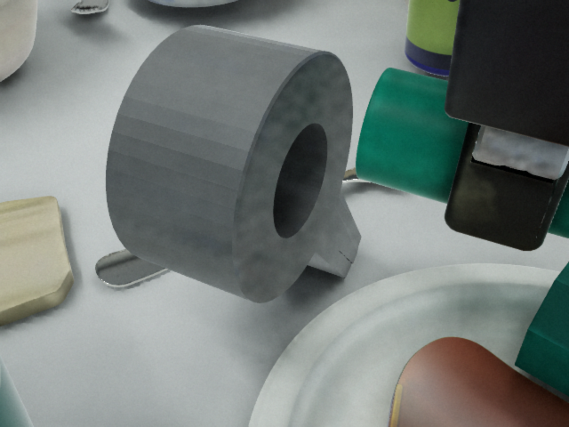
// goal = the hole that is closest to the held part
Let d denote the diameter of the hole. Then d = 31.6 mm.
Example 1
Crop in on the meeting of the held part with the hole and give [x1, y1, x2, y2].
[190, 0, 530, 340]
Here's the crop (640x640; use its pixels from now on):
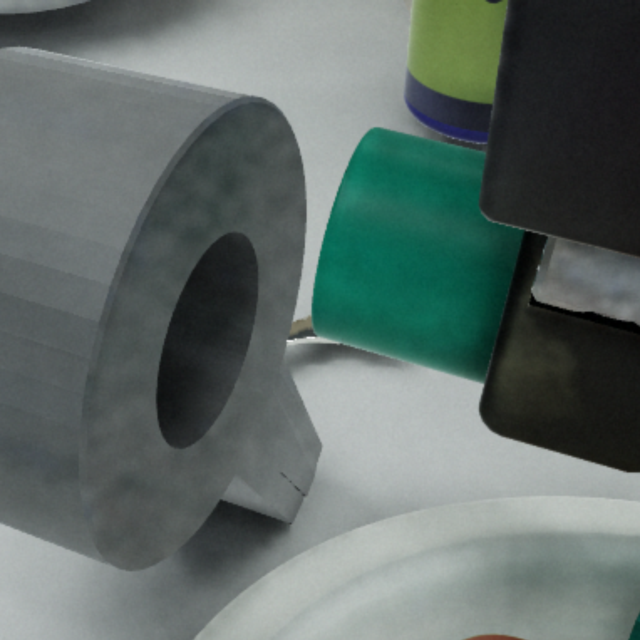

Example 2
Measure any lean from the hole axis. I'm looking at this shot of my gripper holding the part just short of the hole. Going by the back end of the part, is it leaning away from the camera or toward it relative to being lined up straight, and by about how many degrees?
Away from the camera, 7°

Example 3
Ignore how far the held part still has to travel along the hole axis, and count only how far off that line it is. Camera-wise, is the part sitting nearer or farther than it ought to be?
nearer

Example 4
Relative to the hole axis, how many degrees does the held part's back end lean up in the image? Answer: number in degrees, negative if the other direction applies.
0

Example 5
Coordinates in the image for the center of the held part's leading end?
(345, 232)

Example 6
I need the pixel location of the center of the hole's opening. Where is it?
(210, 341)

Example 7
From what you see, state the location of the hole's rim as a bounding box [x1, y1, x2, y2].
[156, 232, 258, 448]

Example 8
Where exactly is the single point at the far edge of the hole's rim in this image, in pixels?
(248, 347)

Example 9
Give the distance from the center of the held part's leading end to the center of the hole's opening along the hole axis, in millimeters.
16 mm
